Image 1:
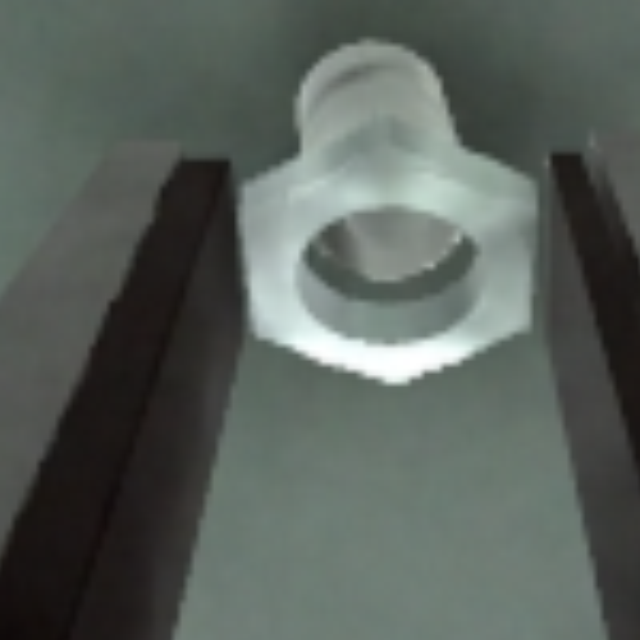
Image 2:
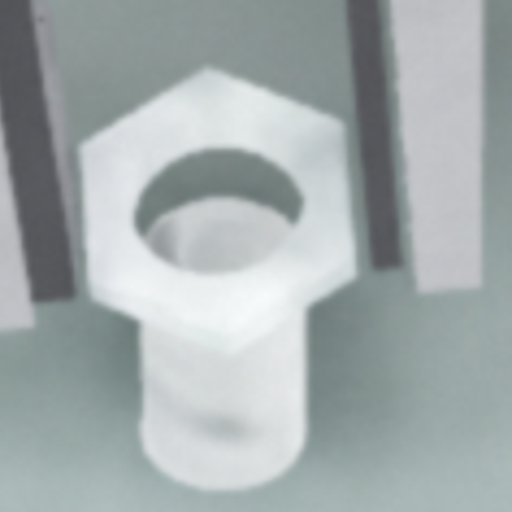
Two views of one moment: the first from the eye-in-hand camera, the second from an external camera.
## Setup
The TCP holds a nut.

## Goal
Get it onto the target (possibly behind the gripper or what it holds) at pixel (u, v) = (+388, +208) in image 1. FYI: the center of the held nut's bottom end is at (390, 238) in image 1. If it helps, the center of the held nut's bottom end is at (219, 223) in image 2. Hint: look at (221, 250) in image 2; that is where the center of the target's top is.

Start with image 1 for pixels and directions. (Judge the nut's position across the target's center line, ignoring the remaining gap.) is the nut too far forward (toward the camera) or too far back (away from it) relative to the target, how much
too far back, 0.6 mm
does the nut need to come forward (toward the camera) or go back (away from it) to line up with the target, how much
forward, 0.6 mm
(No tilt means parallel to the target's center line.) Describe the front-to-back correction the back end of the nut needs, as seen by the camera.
Leaning toward the camera
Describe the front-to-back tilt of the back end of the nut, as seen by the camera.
Leaning away from the camera
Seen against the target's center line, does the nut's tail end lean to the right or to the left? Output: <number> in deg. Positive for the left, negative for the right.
6
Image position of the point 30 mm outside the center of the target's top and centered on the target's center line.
(438, 501)
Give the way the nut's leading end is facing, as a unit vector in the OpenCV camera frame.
[-0.04, -0.64, 0.77]
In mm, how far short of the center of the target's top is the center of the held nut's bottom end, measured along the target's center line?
3.2 mm
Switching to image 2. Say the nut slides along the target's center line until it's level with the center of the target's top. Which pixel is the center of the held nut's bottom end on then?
(220, 257)
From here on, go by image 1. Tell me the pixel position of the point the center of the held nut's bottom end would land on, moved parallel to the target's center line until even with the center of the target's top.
(386, 216)
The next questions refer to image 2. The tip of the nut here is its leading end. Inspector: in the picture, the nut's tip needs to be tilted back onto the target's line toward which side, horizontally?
Left
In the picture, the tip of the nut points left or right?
right
